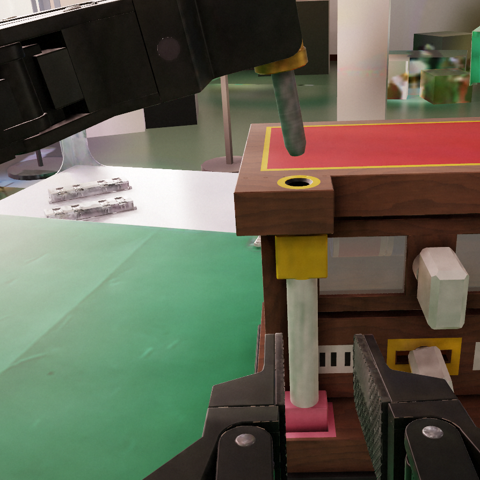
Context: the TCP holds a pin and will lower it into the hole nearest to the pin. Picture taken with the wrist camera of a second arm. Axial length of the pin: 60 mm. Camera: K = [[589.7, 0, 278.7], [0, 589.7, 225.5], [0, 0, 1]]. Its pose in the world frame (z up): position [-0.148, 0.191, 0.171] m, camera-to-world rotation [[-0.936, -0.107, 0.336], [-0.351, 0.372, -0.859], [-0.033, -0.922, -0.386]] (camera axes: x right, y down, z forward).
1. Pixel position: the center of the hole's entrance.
(298, 181)
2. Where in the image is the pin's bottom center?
(297, 154)
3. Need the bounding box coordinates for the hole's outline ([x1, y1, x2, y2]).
[286, 178, 310, 185]
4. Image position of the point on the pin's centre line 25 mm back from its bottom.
(280, 63)
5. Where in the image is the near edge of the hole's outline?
(298, 185)
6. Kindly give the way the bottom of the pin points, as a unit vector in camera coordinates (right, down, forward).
[0.18, 0.89, 0.43]
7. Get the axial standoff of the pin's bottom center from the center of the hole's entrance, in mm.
12 mm
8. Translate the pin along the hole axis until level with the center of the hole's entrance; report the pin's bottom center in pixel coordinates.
(298, 193)
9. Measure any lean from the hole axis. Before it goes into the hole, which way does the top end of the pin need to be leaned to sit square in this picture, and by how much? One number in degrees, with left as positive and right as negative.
-9°
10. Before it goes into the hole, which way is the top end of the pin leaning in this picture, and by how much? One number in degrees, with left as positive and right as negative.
9°
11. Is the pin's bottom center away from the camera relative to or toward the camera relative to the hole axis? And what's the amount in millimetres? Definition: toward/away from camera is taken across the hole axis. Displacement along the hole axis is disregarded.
Toward, 10 mm
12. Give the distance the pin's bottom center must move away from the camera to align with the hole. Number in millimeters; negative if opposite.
10
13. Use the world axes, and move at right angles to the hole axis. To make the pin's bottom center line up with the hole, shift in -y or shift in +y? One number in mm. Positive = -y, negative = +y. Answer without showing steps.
10
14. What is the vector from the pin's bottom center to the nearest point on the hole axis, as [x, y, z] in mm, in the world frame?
[3.2, -10.0, 0.0]
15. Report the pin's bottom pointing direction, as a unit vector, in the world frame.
[-0.13, -0.10, -0.99]
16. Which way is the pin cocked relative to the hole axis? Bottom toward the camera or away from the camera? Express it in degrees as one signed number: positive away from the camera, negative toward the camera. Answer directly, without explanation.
3
